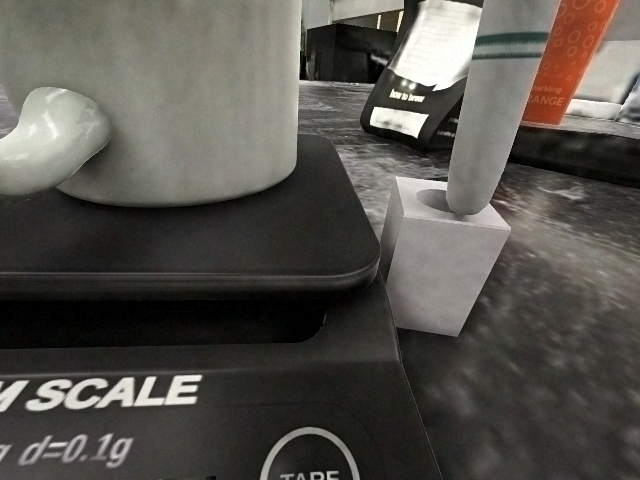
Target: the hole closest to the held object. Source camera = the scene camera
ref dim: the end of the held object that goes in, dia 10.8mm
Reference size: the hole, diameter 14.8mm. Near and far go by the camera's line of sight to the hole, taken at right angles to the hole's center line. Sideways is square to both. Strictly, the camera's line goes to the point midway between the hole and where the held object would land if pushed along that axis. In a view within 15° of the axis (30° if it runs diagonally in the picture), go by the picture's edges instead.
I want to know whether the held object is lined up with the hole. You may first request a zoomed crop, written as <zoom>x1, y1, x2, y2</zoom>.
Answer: <zoom>330, 20, 610, 300</zoom>
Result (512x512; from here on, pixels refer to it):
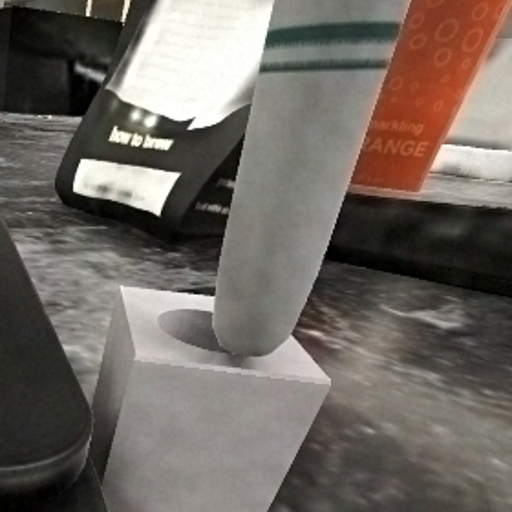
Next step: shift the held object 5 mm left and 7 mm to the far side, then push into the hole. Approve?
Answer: Not yet. Swing the held object's top 5° right, pivoting on its leading end. Then make that move, and slide it straight in.
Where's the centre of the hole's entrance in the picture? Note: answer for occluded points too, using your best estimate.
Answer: (210, 329)
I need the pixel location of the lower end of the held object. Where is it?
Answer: (244, 350)
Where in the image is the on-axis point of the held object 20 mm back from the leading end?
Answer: (290, 180)
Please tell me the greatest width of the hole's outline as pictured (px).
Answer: 113
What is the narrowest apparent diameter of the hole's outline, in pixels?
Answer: 38
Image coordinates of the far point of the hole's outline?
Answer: (218, 313)
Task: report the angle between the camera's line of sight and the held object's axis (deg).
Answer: 67
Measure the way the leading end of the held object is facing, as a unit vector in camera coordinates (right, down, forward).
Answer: [0.02, 0.85, 0.52]
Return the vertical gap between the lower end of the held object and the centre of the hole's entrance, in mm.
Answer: 1
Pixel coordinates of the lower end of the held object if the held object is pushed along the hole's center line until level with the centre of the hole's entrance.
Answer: (241, 357)
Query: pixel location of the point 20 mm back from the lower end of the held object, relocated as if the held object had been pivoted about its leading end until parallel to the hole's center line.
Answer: (308, 181)
